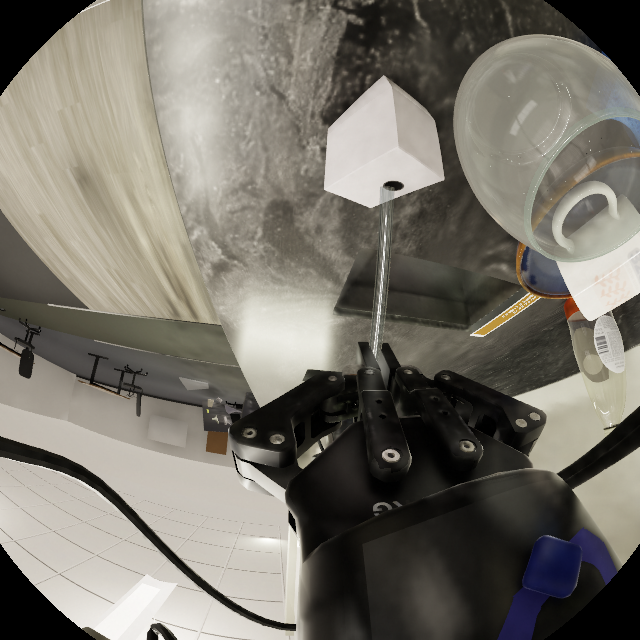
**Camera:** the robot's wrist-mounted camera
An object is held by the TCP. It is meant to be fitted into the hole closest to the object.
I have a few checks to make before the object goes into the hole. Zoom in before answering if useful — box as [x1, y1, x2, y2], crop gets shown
[350, 140, 450, 240]
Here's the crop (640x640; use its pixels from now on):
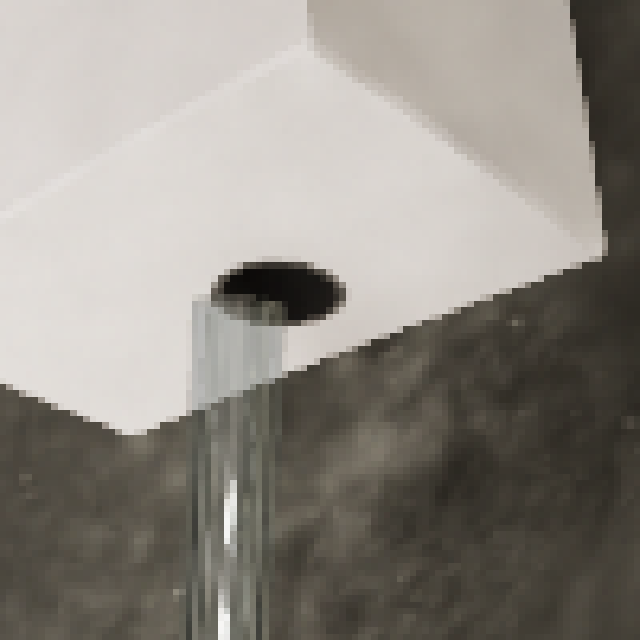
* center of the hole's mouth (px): (278, 294)
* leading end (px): (238, 301)
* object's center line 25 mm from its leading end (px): (225, 601)
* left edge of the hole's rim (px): (220, 293)
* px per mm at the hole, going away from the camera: 5.8
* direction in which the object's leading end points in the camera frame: [0.02, -0.93, -0.37]
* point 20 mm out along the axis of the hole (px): (285, 506)
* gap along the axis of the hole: 3.8 mm
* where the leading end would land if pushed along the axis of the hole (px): (237, 261)
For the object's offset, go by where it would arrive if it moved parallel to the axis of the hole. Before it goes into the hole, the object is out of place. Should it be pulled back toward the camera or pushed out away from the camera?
Pushed out
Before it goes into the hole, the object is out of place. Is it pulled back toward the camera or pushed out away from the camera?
Pulled back
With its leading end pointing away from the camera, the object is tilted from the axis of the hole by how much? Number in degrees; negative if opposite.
-23
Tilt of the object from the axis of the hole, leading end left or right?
right
